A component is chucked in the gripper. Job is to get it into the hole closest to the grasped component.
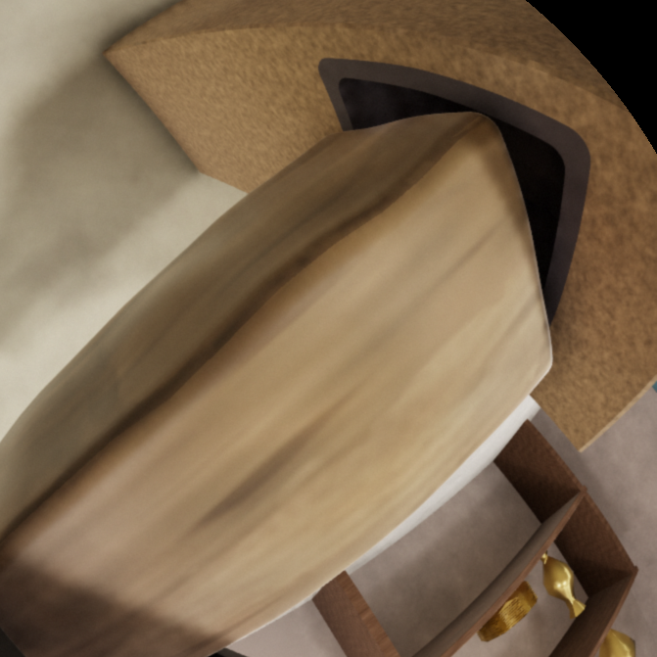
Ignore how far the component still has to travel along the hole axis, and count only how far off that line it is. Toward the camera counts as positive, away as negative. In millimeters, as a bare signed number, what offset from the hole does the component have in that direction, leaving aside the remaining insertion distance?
1.9

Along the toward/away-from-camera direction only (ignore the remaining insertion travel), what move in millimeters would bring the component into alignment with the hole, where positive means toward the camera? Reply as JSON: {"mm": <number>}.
{"mm": -1.9}

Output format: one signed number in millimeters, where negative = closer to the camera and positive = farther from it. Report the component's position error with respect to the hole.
-1.9

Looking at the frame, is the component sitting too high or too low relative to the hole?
Too low

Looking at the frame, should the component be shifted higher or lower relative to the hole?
Higher

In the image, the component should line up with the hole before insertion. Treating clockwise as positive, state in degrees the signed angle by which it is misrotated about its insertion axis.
-23°
